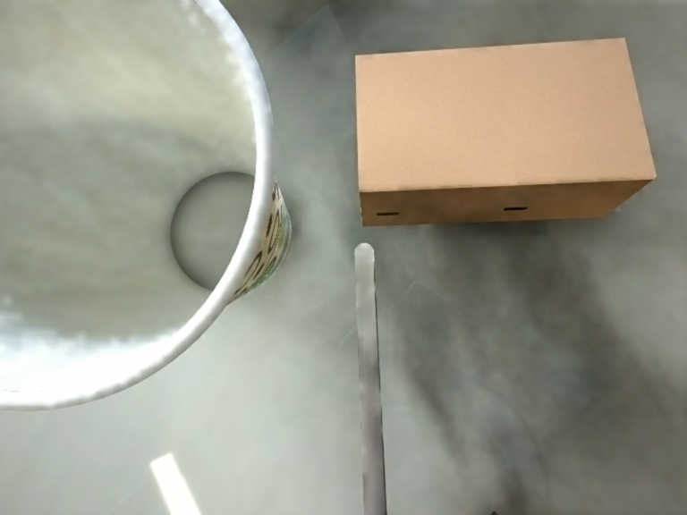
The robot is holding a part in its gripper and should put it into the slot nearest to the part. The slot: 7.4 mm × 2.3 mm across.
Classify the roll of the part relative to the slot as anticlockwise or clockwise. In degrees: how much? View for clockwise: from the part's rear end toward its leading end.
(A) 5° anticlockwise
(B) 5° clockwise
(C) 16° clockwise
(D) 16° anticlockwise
D
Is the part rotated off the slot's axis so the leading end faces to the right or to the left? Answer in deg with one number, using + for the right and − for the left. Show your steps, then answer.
Leading end at [363, 243]
50 mm back along its center line: [370, 403]
If it were straight, that would be at [368, 403]
The difference has a component of 2.5 px to the right
At about 3.38 px/mm, that's 2.5 / 3.38 = 0.7 mm
Its rear end leans asin(0.7 / 50) = 1° that way, so its leading end points to the left
Answer: -1
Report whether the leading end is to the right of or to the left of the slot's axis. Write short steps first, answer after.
Leading end at [363, 243], slot at [387, 214]
Gap along the axis ≈ 9.9 mm
Pushed straight in, it lands at [362, 215]
Its miss has a component of 24.6 px to the left
Scale that way ≈ 3.01 px/mm
Offset = 24.6 / 3.01 = 8.2 mm
Answer: Left
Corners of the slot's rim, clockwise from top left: [376, 213], [398, 212], [398, 214], [376, 215]
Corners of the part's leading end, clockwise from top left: [355, 244], [371, 241], [372, 242], [356, 245]
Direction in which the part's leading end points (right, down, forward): [-0.03, -0.96, 0.29]
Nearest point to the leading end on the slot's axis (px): [388, 242]
